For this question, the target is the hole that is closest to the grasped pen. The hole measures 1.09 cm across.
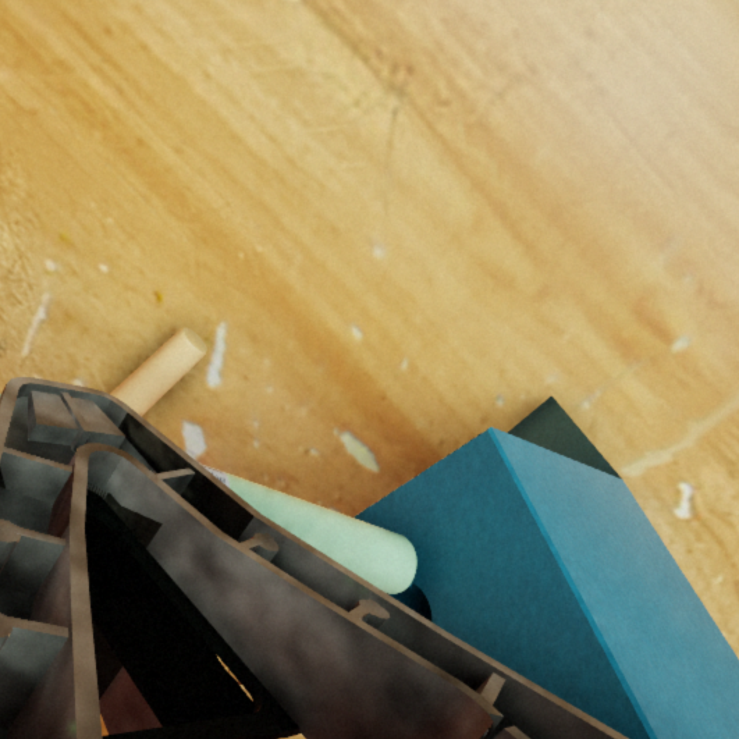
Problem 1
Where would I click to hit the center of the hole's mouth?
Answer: (403, 616)

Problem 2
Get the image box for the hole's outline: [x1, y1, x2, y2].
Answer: [376, 580, 432, 653]

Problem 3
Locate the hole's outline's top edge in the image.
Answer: (404, 580)

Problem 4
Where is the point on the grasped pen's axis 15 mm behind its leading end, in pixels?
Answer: (326, 542)

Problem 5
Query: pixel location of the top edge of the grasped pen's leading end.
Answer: (403, 536)

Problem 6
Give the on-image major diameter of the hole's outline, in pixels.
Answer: 75

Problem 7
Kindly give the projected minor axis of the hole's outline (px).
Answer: 55

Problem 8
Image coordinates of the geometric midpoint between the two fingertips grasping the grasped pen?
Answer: (36, 431)

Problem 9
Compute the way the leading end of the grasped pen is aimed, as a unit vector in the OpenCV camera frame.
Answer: [0.86, 0.38, 0.35]

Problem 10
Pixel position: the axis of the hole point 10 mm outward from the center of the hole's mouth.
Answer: (363, 611)

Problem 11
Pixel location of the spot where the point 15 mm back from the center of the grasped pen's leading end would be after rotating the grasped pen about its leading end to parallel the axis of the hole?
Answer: (339, 555)

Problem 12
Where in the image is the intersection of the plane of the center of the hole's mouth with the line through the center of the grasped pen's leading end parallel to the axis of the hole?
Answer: (407, 566)

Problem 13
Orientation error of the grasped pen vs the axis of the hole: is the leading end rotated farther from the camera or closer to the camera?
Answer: closer

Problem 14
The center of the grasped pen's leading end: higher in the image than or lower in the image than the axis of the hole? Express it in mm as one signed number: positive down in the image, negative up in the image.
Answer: -7.6

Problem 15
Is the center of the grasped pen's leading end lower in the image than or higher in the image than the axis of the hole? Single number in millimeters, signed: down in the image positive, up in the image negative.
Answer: -7.6

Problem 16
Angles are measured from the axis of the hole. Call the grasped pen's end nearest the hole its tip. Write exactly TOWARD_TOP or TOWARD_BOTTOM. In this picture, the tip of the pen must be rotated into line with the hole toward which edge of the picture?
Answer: TOWARD_TOP

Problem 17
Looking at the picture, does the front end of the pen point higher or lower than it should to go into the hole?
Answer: lower
